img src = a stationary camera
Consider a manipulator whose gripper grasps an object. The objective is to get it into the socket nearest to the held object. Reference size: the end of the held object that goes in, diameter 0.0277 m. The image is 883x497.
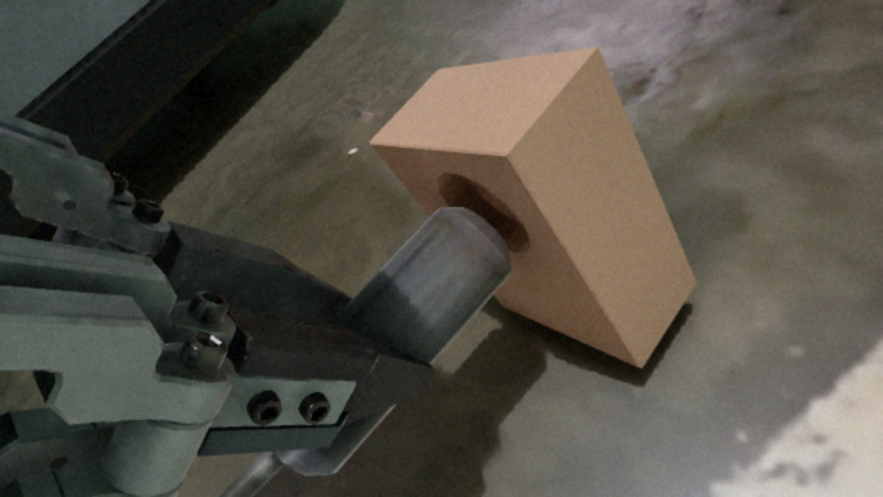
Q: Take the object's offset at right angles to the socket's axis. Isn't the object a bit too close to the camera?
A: No
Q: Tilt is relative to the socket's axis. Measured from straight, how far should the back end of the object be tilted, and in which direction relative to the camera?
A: 4.6°, toward the camera
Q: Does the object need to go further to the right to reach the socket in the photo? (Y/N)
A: N
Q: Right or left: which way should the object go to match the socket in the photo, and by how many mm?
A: Left, 3 mm
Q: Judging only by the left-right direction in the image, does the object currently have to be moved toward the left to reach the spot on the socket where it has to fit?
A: Yes
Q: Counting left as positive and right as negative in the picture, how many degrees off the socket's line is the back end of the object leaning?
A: 3.9°
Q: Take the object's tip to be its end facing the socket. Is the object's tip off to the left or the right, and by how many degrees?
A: The right, 3.9°
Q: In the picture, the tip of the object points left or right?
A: right
